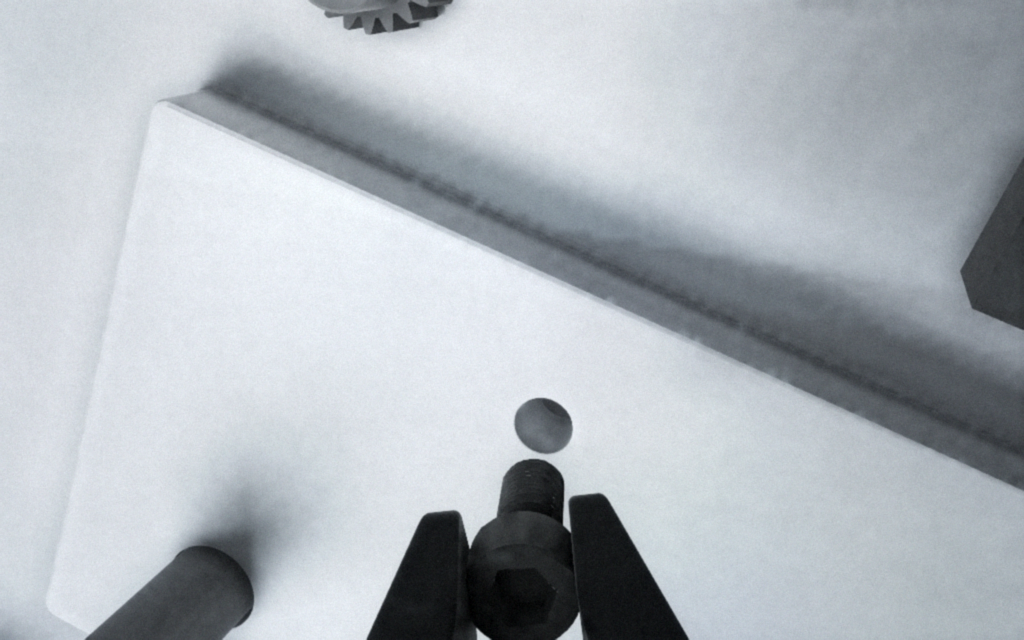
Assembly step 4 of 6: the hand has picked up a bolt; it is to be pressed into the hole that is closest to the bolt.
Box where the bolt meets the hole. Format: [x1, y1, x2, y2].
[380, 290, 680, 590]
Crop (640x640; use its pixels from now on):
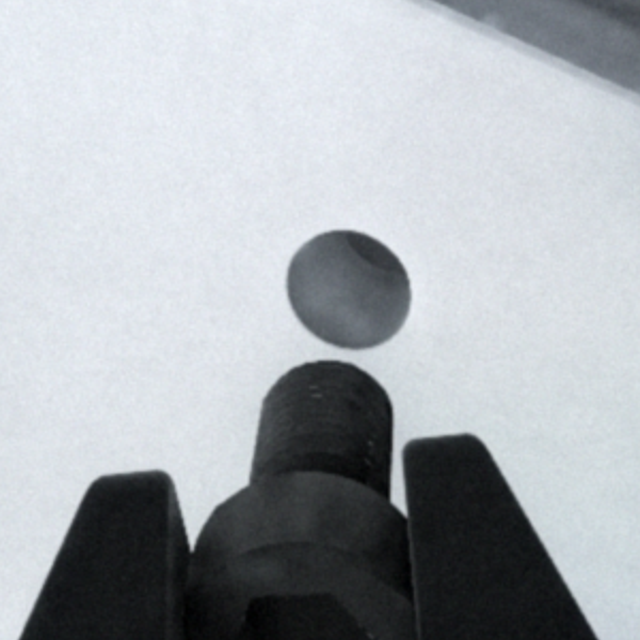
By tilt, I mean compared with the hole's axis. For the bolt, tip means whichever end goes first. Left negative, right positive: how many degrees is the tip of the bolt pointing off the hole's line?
-13°
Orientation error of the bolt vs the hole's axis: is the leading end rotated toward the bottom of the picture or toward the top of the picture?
down
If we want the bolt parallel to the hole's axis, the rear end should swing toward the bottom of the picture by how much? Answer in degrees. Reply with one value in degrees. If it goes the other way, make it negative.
+3
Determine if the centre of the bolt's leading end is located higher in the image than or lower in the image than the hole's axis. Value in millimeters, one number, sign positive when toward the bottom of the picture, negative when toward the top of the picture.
-2
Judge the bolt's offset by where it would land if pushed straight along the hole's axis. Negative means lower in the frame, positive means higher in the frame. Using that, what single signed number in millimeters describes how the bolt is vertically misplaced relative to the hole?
+2 mm
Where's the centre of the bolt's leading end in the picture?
(327,417)
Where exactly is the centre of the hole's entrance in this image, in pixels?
(348,290)
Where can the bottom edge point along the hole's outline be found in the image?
(347,348)
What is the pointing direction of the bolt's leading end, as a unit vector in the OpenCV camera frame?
[0.06, -0.27, 0.96]
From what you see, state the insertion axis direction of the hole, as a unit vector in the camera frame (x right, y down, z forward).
[0.29, -0.31, 0.91]
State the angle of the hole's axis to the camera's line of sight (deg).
28
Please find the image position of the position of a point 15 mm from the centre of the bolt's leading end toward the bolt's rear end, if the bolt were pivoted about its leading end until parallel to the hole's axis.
(254,537)
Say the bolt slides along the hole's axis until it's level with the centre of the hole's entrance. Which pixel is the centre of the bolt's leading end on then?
(413,274)
